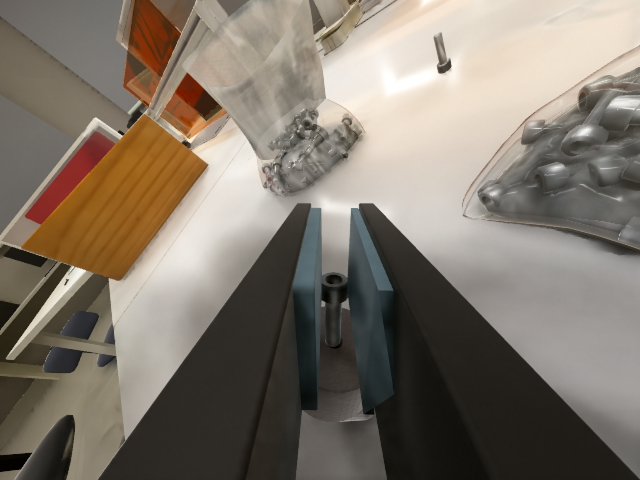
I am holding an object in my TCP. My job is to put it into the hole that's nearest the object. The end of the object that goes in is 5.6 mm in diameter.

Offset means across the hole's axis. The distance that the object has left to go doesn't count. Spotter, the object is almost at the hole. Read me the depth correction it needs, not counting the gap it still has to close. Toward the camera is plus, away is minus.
-2 mm
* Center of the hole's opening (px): [334, 340]
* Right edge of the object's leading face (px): [340, 342]
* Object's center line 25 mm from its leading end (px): [333, 282]
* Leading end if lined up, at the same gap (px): [334, 336]
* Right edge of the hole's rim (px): [342, 342]
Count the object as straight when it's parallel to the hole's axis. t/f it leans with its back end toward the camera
false
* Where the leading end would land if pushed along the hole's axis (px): [331, 345]
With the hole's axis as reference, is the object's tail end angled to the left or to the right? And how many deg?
Left, 5°
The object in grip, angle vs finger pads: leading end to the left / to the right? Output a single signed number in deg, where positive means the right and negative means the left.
0
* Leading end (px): [332, 341]
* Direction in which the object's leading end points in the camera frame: [0.01, 0.92, 0.39]
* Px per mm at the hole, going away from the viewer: 2.3
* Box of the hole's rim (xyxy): [325, 333, 342, 348]
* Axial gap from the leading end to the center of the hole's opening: 3 mm
